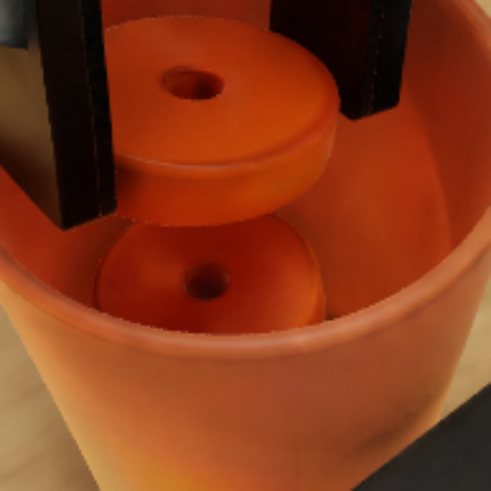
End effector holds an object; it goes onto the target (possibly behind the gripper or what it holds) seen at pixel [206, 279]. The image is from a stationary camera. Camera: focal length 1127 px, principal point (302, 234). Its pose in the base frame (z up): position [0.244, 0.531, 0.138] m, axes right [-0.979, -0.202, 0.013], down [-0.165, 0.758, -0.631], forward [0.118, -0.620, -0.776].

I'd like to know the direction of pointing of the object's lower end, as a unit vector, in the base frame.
[0.00, 0.21, -0.98]
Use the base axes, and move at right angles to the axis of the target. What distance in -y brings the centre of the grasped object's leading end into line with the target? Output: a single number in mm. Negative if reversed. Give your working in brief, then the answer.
Move right ≈ 0.6 mm, along [-0.95, -0.32, 0.00]
Move away from the camera ≈ 5.2 mm, along [0.32, -0.95, 0.00]
y: 0.6 × -0.32 + 5.2 × -0.95 = -5.1 mm
Final answer: 5.1
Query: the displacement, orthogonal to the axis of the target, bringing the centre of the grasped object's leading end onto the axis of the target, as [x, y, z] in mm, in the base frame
[1.1, -5.1, 0.0]
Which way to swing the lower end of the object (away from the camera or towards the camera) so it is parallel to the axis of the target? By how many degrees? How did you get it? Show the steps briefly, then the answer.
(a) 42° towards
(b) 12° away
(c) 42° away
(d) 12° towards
Lower end at (189, 144)
10 mm back along its center line: (189, 79)
If it were straight, that would be at (184, 89)
The difference has a component of 11.0 px away from the camera
At about 5.43 px/mm, that's 11.0 / 5.43 = 2.0 mm
Its back end leans asin(2.0 / 10) = 12° that way, so its lower end points towards the camera
Final answer: b
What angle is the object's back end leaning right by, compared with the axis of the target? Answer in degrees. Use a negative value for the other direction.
4
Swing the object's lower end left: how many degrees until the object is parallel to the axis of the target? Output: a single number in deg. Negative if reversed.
-4
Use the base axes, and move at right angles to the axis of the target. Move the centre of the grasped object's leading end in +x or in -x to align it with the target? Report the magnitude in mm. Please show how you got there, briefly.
Move right ≈ 0.6 mm, along [-0.95, -0.32, 0.00]
Move away from the camera ≈ 5.2 mm, along [0.32, -0.95, 0.00]
x: 0.6 × -0.95 + 5.2 × 0.32 = 1.1 mm
Final answer: +x, 1.1 mm
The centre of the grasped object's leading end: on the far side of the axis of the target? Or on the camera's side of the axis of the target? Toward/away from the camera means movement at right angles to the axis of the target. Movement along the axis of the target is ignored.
Camera's side
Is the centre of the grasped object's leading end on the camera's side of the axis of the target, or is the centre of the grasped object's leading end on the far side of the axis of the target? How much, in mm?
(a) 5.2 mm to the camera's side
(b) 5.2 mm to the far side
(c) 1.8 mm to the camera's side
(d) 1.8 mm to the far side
a
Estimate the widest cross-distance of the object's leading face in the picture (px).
284 px
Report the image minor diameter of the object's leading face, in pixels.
158 px
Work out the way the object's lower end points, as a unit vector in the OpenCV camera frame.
[-0.06, 0.78, 0.63]
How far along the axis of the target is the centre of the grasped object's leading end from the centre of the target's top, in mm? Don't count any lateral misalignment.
37.0 mm
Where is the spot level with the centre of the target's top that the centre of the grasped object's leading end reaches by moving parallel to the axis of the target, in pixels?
(204, 305)
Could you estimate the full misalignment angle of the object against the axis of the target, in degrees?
12°
